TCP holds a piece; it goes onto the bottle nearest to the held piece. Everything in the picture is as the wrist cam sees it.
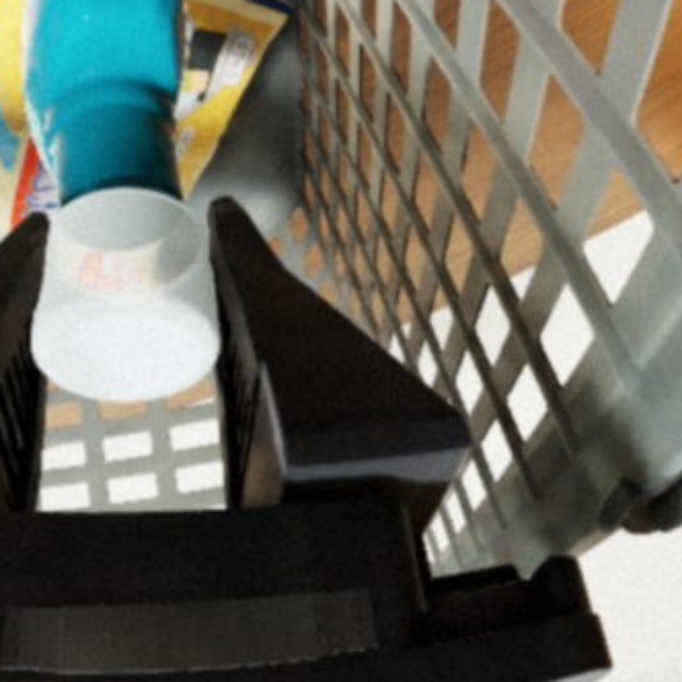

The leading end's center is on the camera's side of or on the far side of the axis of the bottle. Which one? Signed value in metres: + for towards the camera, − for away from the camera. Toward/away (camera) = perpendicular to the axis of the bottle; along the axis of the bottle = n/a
0.0000
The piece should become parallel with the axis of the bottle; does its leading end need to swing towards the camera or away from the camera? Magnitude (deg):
Towards, 7 degrees
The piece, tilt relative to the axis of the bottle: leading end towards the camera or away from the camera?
Away
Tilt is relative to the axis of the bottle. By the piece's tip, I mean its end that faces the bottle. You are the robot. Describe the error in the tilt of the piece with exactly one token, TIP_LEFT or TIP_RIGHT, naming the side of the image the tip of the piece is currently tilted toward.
TIP_RIGHT
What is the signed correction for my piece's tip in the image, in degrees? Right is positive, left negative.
-5°
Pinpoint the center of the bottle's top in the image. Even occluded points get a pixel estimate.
(122, 219)
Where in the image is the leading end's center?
(125, 245)
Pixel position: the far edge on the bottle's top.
(126, 254)
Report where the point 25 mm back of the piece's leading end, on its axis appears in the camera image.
(125, 349)
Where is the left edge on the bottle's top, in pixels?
(58, 226)
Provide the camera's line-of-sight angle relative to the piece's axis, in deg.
48 degrees
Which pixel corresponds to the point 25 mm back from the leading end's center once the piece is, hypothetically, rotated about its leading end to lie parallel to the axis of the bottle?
(139, 357)
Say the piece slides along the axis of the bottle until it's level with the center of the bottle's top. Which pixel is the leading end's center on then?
(122, 219)
